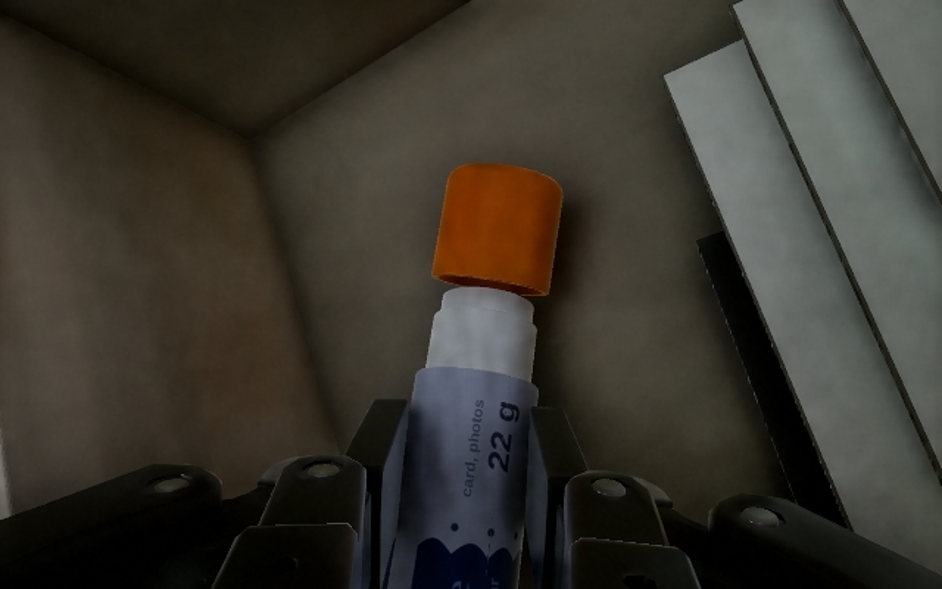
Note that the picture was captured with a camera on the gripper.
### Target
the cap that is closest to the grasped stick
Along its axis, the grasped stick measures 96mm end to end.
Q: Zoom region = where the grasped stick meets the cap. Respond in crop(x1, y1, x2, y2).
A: crop(180, 89, 680, 589)
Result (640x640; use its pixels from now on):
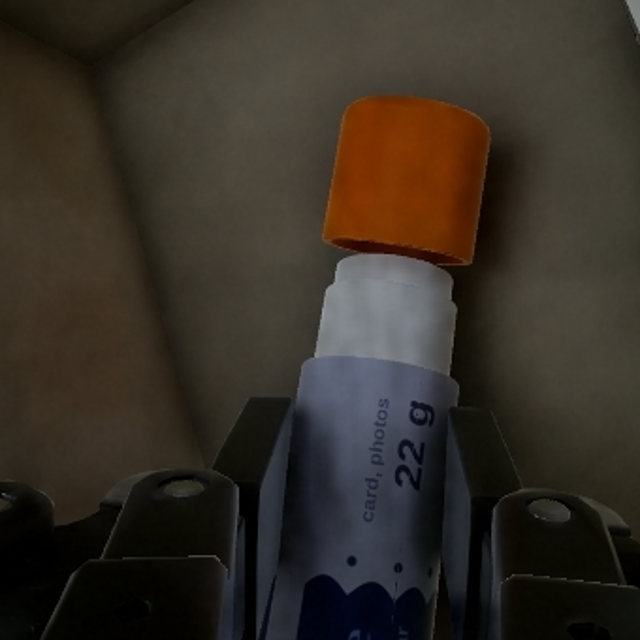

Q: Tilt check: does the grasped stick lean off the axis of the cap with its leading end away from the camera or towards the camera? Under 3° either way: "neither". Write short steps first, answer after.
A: If it were straight, the grasped stick would be seen about 86° from end-on
It's seen about 71° from end-on
Its rear end leans 86 - 71 = 15° towards the camera, so its leading end points away from the camera
Answer: Away
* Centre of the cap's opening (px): (396, 252)
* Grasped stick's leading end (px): (394, 275)
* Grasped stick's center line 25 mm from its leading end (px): (374, 416)
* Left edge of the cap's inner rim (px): (329, 241)
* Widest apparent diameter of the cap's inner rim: 135 px
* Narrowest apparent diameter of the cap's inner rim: 14 px
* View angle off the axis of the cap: 84°
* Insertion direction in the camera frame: [0.16, -0.98, 0.08]
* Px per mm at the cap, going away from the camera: 0.6
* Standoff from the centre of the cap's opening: 4.1 mm
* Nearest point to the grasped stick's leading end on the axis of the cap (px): (393, 275)
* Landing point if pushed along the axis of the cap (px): (398, 252)
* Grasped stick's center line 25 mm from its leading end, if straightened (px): (372, 416)
